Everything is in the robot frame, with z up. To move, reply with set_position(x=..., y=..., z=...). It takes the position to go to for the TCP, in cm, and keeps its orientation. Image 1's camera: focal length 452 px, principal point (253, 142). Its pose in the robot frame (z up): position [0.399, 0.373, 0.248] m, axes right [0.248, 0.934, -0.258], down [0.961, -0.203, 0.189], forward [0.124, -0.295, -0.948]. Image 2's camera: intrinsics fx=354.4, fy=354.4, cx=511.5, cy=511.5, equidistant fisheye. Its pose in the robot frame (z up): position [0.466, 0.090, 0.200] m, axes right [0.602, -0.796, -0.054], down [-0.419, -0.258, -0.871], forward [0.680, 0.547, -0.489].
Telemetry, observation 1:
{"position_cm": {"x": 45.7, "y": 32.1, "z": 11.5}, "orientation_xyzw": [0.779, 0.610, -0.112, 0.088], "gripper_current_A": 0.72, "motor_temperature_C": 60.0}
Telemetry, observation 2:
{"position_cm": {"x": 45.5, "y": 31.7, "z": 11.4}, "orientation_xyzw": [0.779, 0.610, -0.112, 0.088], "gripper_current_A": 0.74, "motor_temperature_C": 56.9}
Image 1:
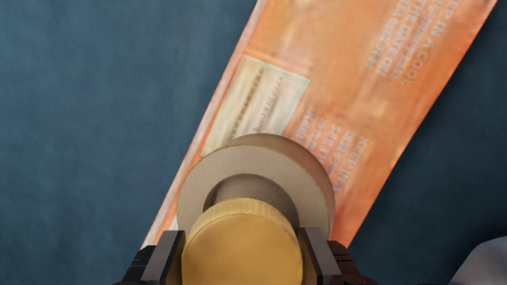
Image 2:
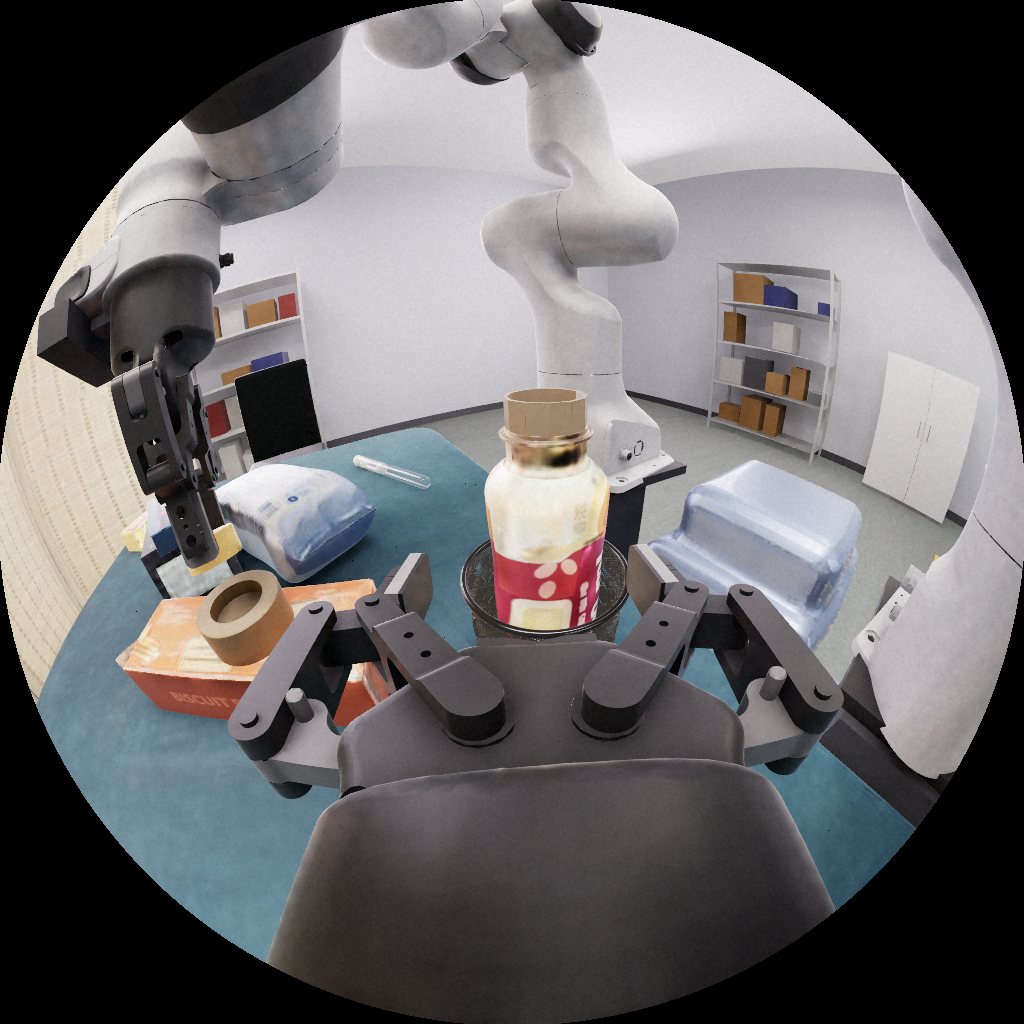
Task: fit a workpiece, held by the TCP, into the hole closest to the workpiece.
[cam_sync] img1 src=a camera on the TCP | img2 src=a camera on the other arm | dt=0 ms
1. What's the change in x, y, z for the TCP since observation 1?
{"x": -0.2, "y": -0.4, "z": -0.1}
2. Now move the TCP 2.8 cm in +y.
set_position(x=45.5, y=34.5, z=11.4)
